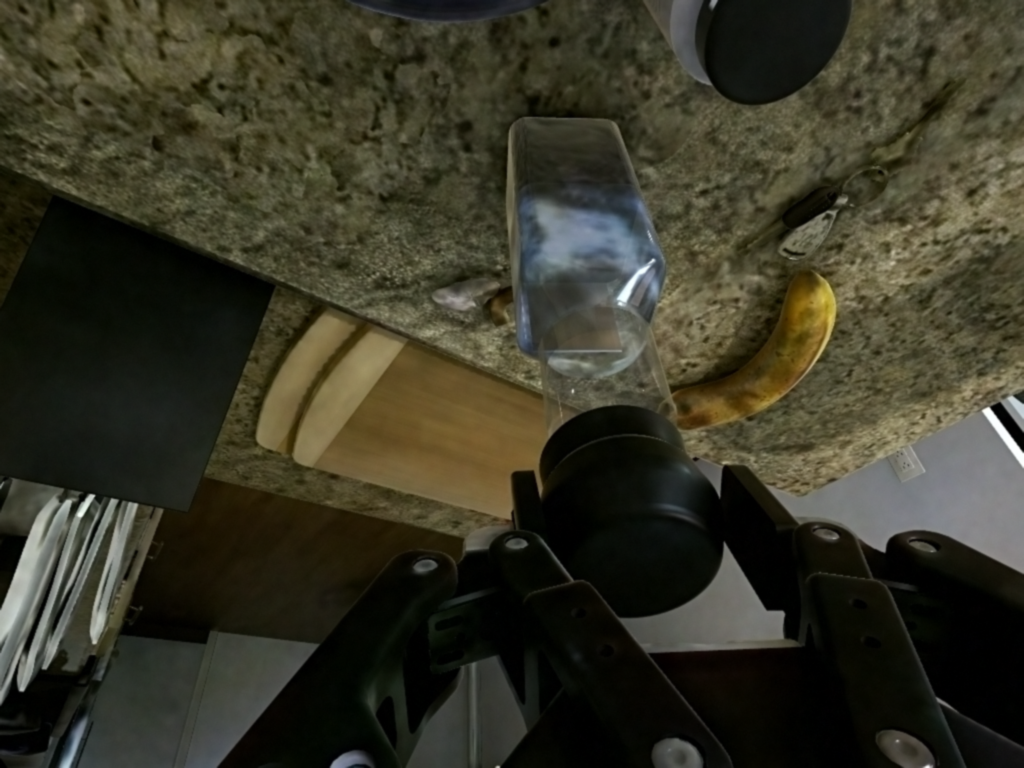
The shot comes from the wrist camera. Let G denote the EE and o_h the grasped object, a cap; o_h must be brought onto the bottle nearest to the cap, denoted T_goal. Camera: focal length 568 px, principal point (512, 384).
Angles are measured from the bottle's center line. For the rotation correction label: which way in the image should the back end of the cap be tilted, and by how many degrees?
Left, 2.6°

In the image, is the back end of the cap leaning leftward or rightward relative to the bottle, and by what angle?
Rightward, 2.6°

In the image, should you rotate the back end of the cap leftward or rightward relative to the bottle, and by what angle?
Leftward, 2.6°

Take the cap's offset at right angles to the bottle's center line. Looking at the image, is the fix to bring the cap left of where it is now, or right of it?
The fix is to bring it right.

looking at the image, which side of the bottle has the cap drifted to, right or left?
left

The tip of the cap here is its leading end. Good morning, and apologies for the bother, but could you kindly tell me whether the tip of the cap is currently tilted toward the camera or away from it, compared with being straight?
Away

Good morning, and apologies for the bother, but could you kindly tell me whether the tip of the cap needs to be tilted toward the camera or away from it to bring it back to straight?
Toward

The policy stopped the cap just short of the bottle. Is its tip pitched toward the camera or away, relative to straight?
Its tip is pitched away from the camera.
